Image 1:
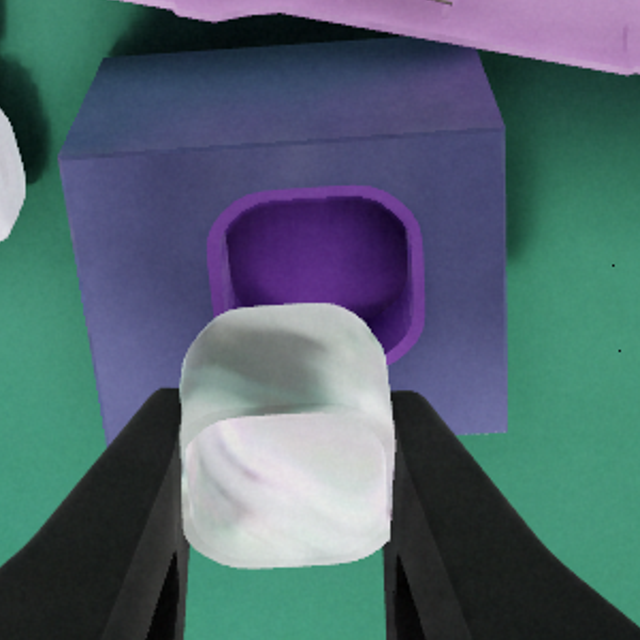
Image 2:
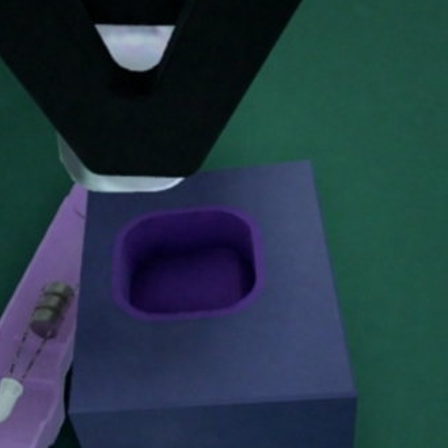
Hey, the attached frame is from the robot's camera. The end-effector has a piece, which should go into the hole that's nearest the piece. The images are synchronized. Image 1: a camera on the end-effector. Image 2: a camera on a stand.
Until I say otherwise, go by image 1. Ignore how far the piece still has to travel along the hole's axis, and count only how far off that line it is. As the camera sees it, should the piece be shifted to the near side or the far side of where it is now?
the far side
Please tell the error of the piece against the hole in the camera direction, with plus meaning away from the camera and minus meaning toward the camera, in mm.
-5 mm
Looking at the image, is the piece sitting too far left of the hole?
Yes
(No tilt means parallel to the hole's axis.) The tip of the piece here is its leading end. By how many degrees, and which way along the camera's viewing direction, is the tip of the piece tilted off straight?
7° toward the camera
